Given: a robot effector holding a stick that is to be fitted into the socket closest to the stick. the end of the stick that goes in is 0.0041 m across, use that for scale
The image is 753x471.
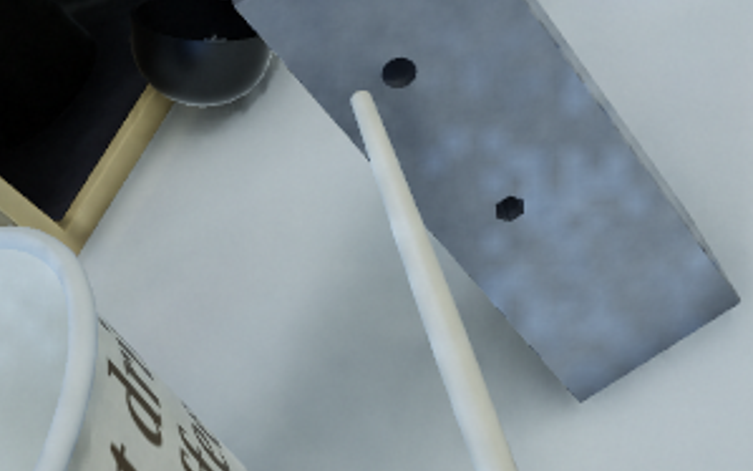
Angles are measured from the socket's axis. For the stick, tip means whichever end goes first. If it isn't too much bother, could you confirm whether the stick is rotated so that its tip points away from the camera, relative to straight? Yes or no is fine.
No
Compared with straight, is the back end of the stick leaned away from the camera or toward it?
Away from the camera
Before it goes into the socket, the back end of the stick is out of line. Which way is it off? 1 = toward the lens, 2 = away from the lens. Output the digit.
2
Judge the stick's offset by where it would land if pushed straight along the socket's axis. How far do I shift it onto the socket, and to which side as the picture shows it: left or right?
7.0 mm to the right
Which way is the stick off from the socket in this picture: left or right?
left
